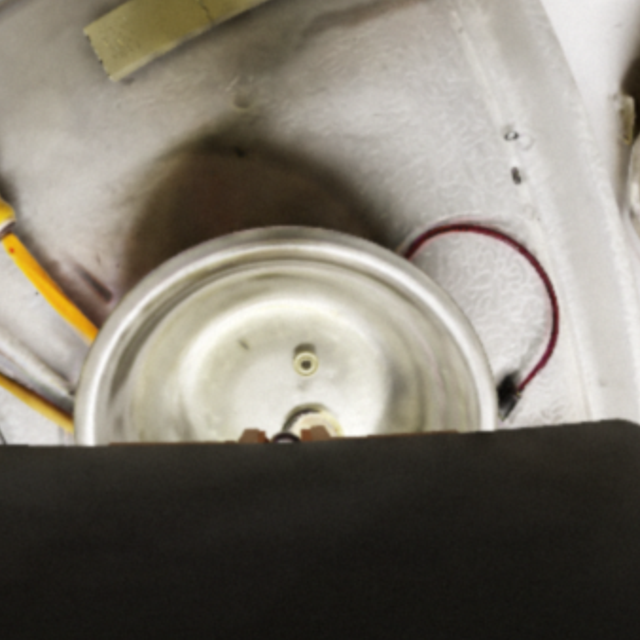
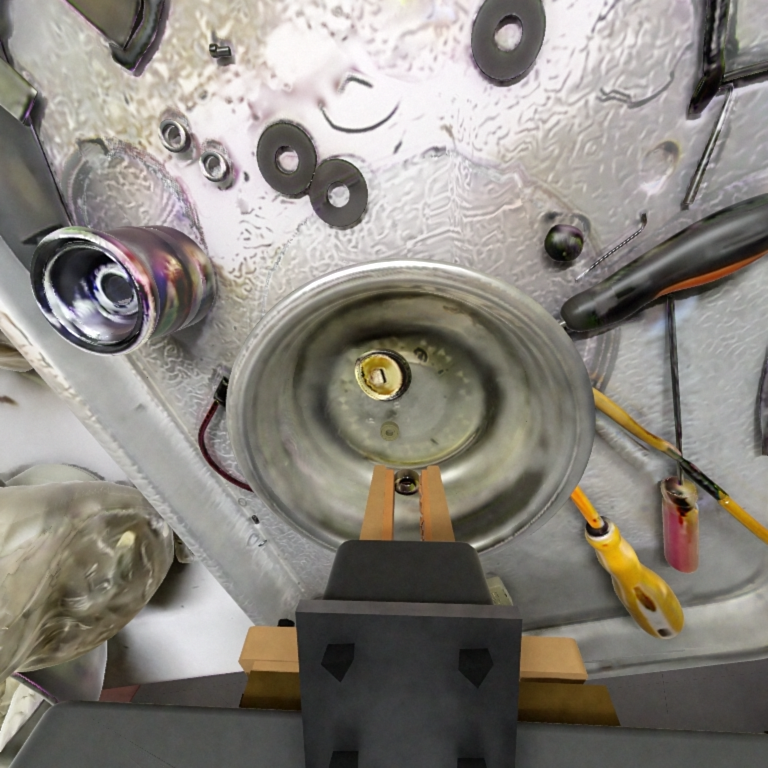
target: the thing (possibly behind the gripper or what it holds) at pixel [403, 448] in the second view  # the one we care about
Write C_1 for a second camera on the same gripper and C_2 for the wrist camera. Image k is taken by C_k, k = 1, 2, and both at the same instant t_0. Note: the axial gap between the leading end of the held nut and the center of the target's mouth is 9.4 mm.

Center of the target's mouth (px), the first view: [289, 454]
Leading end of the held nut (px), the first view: [285, 446]
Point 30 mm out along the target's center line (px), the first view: [293, 500]
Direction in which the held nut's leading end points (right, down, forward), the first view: [0.03, -0.09, 1.00]
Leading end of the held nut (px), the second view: [406, 478]
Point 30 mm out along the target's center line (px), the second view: [401, 504]
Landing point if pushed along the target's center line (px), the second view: [407, 462]
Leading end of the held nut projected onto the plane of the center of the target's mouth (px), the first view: [284, 434]
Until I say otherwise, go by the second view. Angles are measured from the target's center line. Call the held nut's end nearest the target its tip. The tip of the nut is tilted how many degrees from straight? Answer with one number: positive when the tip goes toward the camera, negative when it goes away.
+8°
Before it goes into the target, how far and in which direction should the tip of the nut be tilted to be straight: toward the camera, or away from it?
8° away from the camera
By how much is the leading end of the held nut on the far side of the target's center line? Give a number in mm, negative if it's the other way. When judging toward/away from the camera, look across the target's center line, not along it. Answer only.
+6.8
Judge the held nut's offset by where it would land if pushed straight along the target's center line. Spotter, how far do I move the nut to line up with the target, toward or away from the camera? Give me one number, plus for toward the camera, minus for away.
+6.8 mm
